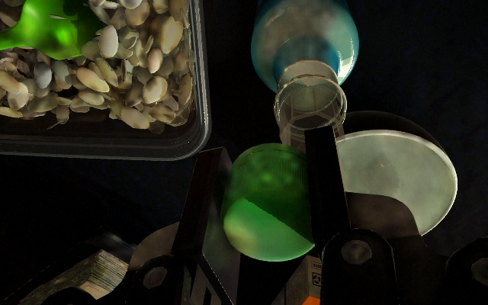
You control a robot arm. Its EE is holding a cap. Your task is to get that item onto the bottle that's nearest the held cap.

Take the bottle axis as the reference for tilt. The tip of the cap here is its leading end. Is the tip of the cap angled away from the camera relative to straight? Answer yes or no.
yes
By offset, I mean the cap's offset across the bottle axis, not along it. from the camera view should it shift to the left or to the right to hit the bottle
to the right
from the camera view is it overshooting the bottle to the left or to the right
to the left
